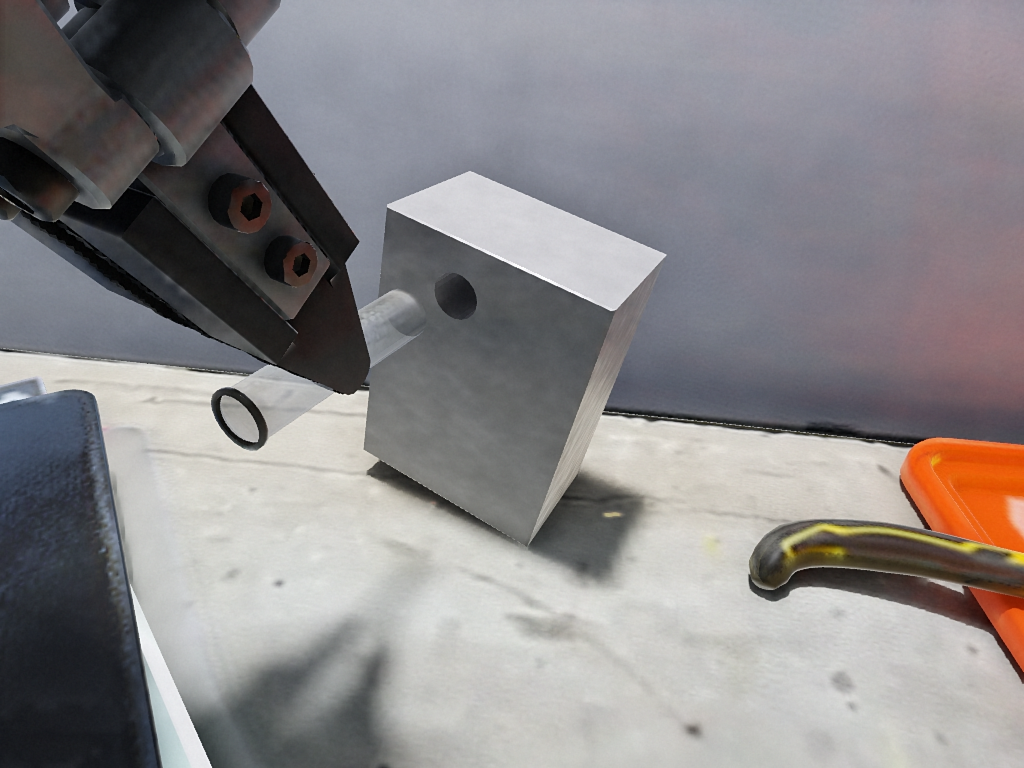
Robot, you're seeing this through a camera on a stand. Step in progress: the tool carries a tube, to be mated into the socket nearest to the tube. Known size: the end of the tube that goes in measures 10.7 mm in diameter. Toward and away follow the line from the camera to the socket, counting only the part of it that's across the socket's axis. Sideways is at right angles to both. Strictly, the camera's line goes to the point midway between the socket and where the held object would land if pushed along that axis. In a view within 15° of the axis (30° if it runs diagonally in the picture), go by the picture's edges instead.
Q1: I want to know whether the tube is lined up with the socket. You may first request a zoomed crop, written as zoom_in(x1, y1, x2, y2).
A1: zoom_in(200, 150, 520, 470)
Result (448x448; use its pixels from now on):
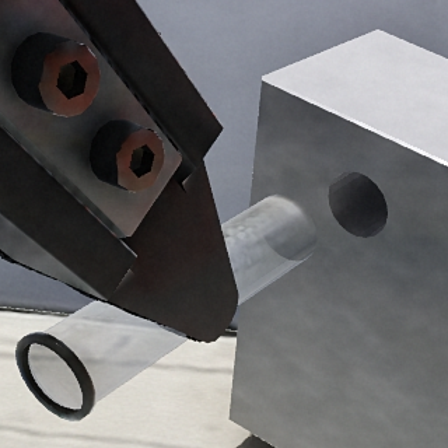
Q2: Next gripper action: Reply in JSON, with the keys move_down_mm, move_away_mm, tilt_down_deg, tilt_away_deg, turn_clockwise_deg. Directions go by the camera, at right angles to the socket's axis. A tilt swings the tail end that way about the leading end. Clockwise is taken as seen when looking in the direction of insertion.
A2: {"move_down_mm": 2.9, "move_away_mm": -0.5, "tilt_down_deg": 0, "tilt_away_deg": 0, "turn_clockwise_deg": 0}
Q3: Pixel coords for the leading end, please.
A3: (287, 228)
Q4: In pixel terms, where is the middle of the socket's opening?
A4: (357, 205)
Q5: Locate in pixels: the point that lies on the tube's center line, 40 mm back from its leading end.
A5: (80, 360)
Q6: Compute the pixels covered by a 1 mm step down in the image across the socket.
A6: 6.2
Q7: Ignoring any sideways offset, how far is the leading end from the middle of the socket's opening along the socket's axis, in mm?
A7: 15.9 mm
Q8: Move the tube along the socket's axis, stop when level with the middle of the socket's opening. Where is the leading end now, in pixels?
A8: (345, 191)
